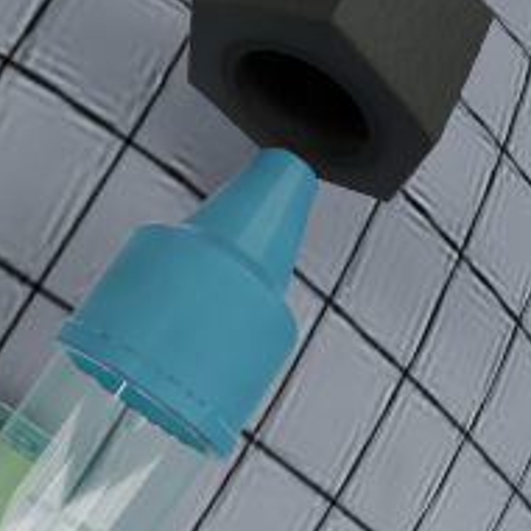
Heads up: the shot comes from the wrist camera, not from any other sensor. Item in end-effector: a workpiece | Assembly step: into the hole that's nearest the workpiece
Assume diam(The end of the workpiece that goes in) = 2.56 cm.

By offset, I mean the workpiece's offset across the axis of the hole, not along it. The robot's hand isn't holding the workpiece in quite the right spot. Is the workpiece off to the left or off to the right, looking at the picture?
It's off to the right.
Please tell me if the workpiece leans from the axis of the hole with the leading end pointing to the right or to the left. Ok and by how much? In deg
0.7° right
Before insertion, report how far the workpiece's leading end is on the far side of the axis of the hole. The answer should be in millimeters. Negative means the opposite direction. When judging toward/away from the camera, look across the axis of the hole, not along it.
-5
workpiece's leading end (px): [290, 167]
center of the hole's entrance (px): [300, 105]
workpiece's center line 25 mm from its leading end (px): [216, 284]
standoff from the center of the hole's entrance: 14 mm
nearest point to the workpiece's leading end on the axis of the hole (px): [264, 164]
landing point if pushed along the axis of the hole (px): [326, 107]
